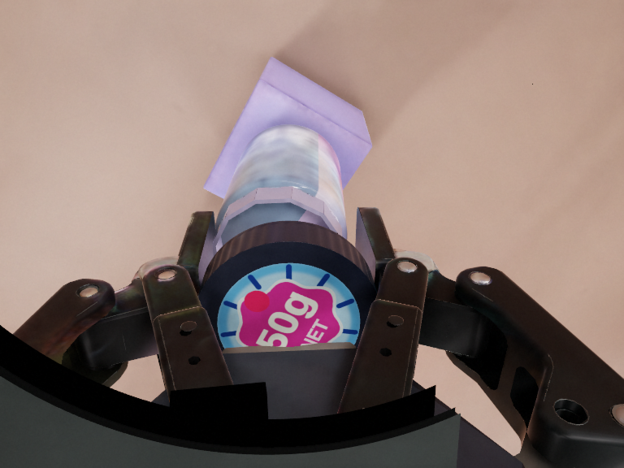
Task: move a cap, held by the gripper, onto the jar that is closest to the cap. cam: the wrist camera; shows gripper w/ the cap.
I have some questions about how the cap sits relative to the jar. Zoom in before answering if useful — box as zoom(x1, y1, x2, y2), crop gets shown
zoom(180, 170, 440, 430)
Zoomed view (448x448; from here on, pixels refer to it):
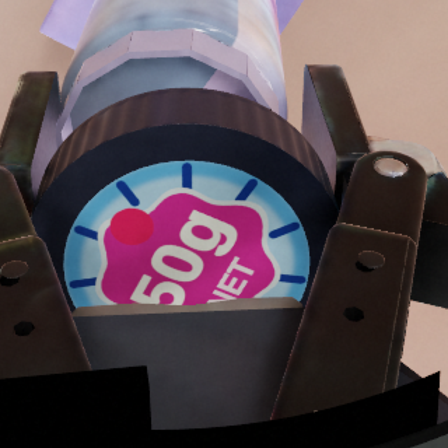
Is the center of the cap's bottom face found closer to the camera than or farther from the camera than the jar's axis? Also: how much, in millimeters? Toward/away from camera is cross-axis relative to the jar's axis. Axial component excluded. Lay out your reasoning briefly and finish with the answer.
Leading end at [186, 222], jar at [169, 151]
Gap along the axis ≈ 23.7 mm
Pushed straight on, it lands at [192, 151]
Its miss has a component of 2.8 px closer to the camera
Scale that way ≈ 4.28 px/mm
Offset = 2.8 / 4.28 = 0.7 mm
So: 0.7 mm closer
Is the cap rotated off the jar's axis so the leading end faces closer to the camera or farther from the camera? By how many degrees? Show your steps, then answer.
If it were straight, the cap would be seen about 37° from end-on
It's seen about 33° from end-on
Its rear end leans 37 - 33 = 4° closer to the camera, so its leading end points farther from the camera
So: 4 degrees farther
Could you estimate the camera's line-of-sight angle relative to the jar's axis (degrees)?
32
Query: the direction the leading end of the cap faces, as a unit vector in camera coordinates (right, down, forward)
[-0.04, -0.42, 0.90]
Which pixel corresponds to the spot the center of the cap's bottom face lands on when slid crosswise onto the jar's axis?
[160, 223]
